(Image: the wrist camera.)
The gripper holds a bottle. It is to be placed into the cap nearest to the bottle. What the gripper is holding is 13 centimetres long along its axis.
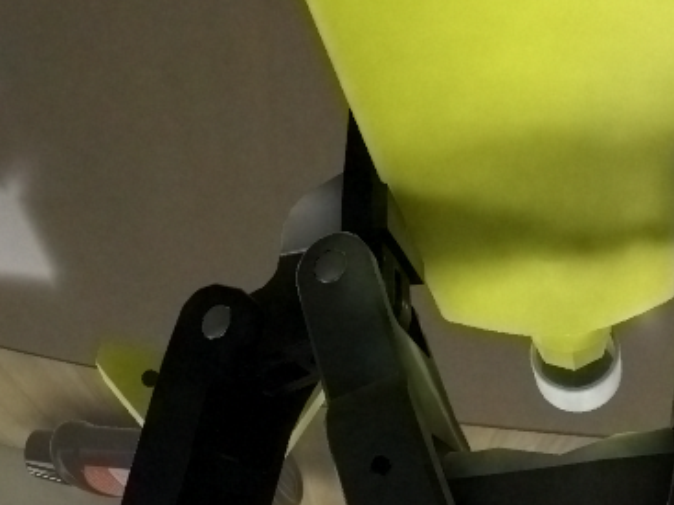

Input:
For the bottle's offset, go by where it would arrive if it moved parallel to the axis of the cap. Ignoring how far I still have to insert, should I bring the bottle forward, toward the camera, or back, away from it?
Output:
I should bring it back.
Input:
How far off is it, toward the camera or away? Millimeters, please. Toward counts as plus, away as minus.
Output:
+1.6 mm
